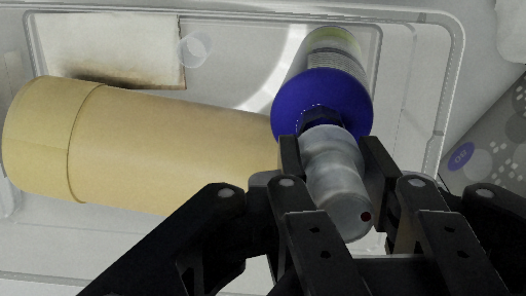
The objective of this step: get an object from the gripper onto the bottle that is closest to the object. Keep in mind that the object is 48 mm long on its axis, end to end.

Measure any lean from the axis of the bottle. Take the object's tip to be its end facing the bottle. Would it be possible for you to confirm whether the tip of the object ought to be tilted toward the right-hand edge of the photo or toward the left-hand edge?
It ought to be tilted toward the right-hand edge.
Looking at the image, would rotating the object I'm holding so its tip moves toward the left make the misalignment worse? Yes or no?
Yes
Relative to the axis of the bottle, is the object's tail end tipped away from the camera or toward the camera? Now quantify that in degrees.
toward, 0.4°
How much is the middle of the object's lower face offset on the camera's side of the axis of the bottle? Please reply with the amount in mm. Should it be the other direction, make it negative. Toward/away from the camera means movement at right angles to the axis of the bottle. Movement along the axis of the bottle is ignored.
0
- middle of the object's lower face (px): (324, 155)
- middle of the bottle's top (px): (321, 137)
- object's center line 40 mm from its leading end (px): (345, 206)
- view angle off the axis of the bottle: 23.1°
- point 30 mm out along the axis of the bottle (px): (324, 167)
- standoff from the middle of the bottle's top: 19 mm
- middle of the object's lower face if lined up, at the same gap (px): (323, 155)
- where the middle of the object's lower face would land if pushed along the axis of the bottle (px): (322, 137)
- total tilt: 7.2°
